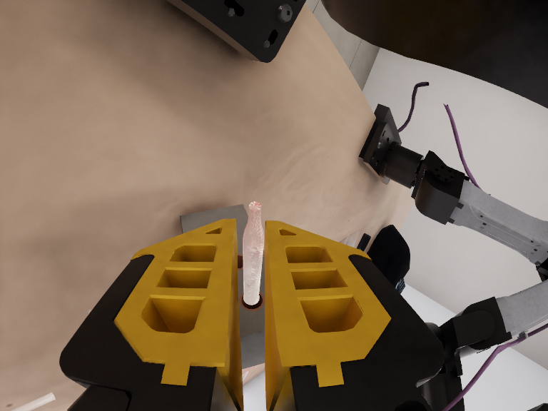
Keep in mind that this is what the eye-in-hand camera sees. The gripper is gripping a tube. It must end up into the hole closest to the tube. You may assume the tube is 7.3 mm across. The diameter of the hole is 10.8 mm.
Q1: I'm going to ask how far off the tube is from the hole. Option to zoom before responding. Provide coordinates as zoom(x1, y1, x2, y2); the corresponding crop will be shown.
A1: zoom(200, 240, 330, 370)
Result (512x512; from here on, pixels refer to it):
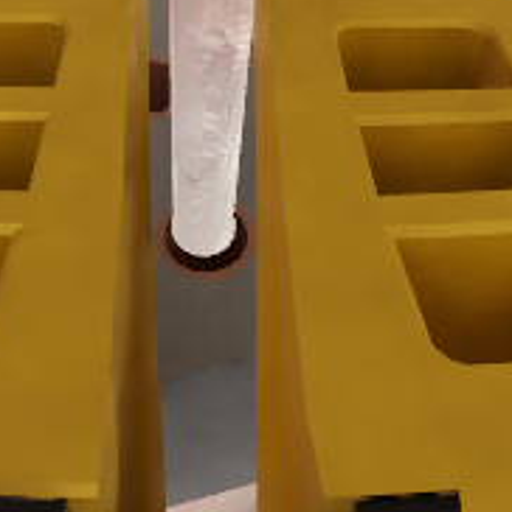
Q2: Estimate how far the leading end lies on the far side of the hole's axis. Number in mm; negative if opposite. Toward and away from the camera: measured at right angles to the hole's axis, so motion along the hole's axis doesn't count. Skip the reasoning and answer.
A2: -8
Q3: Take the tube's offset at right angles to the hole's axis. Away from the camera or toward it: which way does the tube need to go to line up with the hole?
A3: away
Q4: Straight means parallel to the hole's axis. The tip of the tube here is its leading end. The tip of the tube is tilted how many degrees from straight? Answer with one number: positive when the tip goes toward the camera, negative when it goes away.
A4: -9°
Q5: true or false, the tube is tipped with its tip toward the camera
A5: false
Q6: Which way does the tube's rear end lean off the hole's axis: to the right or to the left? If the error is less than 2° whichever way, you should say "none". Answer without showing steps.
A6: none
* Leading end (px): [203, 227]
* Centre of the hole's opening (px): [205, 236]
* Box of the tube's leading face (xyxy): [171, 198, 235, 256]
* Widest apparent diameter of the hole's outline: 84 px
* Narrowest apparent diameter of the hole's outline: 69 px
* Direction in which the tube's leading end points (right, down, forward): [-0.09, 0.67, 0.74]
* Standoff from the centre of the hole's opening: 15 mm
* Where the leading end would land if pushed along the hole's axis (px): [204, 287]
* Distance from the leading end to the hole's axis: 8 mm
